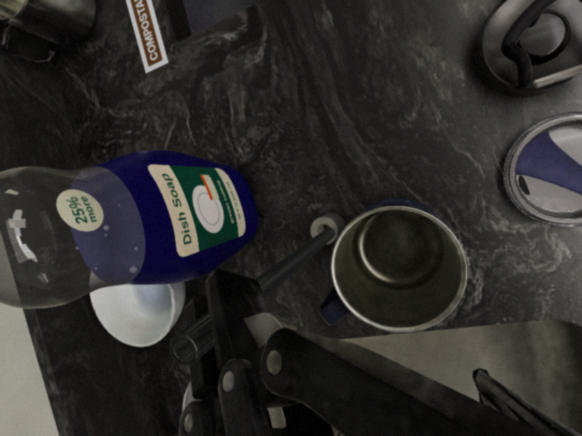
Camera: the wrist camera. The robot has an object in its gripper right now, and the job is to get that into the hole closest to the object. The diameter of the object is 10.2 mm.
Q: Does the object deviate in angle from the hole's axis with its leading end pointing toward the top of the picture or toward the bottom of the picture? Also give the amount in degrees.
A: Up, 0.6°
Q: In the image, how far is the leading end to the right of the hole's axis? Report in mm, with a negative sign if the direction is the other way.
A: 5.9
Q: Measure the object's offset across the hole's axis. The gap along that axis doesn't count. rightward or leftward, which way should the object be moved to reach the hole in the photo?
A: leftward
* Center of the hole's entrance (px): (323, 230)
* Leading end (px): (329, 233)
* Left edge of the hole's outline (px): (316, 230)
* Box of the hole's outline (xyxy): [316, 223, 331, 238]
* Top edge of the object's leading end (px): (329, 227)
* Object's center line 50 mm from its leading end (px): (316, 244)
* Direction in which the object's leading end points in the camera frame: [0.32, -0.13, 0.94]
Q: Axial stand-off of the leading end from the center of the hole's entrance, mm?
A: Can't tell exactly from this far: probably 0 to 7 mm. A closer look would help.
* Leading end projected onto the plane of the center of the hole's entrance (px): (330, 232)
